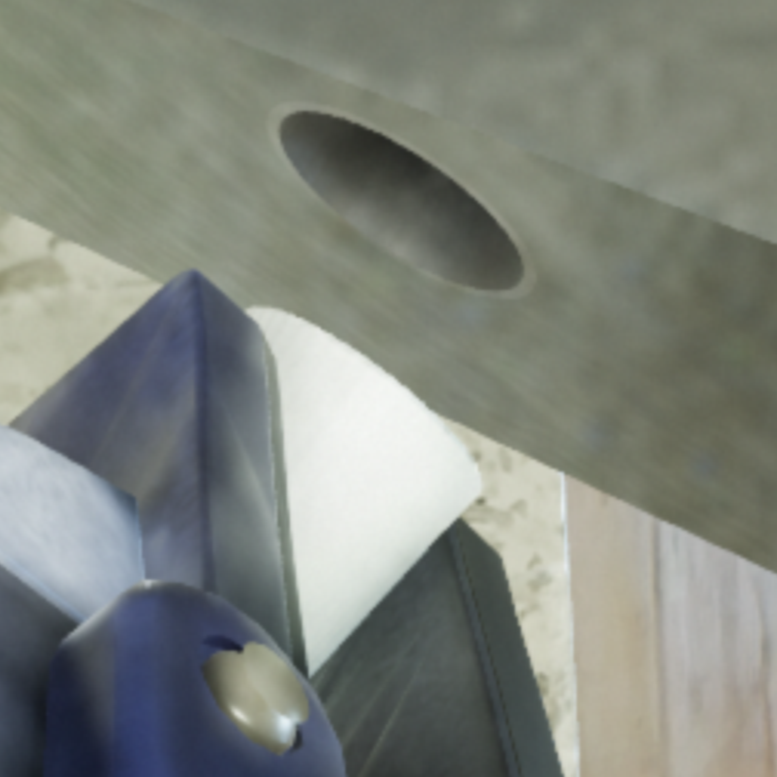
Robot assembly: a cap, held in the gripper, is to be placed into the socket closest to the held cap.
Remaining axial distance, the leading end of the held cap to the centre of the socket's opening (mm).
14.1 mm
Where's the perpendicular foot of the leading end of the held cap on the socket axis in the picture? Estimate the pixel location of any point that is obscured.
[291, 372]
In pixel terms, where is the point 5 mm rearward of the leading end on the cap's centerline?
[320, 458]
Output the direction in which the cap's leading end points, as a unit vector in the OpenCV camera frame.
[0.59, -0.79, 0.18]
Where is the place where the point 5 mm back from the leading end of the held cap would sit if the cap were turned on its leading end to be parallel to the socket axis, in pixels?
[325, 461]
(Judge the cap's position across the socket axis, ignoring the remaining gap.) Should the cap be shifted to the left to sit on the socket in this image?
Yes
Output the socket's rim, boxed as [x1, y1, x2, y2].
[279, 111, 523, 290]
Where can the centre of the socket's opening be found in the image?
[400, 205]
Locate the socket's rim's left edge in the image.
[279, 124]
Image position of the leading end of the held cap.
[366, 397]
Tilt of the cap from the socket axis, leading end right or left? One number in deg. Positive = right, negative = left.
5
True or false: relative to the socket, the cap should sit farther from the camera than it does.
True
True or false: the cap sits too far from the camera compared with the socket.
False
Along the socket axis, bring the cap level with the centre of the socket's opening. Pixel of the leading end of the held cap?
[478, 221]
